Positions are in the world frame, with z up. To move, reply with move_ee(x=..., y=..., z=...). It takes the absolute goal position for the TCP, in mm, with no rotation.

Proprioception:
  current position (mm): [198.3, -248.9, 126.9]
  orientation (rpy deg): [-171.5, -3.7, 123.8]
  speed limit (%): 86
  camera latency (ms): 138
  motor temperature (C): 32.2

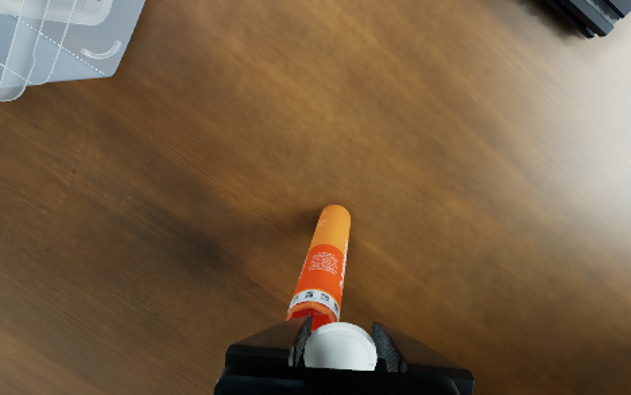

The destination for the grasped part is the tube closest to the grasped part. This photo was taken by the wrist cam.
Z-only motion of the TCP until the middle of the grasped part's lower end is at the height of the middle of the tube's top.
move_ee(x=198.3, y=-248.9, z=115.4)
